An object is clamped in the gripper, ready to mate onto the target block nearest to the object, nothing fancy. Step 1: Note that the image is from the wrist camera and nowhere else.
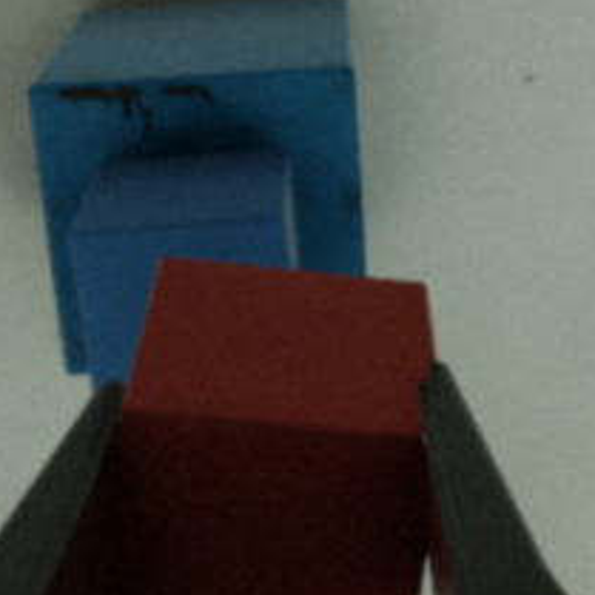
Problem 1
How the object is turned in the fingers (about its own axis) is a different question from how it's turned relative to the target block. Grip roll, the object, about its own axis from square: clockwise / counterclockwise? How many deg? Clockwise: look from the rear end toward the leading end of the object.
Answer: 10° clockwise
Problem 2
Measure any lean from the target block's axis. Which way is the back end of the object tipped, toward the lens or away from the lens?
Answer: Away from the lens
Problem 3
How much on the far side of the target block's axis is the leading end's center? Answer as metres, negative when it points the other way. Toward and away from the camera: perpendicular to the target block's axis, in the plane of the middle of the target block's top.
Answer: -0.0132
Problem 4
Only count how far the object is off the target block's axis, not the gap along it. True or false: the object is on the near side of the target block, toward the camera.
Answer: True
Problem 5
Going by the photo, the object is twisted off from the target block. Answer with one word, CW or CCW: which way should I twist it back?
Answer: CCW
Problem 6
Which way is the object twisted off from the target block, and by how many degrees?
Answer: Clockwise, 11°
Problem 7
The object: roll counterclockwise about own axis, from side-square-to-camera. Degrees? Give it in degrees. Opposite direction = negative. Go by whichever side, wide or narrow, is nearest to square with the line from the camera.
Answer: -3
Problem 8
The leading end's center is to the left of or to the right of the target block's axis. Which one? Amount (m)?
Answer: 0.0123 m right
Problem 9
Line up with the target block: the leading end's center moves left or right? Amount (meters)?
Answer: 0.0123 m left
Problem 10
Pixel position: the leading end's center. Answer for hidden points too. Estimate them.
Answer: (280, 384)
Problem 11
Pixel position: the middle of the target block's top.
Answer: (187, 323)
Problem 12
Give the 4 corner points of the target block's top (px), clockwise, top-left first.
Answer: (65, 232), (284, 215), (303, 410), (95, 426)
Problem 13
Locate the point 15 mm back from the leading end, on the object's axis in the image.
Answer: (275, 467)
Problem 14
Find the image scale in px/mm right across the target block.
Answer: 7.3
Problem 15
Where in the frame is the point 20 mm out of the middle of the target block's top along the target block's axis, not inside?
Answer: (171, 395)
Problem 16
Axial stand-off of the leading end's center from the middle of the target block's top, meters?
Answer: 0.0375 m
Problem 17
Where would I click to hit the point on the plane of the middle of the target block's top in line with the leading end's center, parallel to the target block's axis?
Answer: (289, 249)
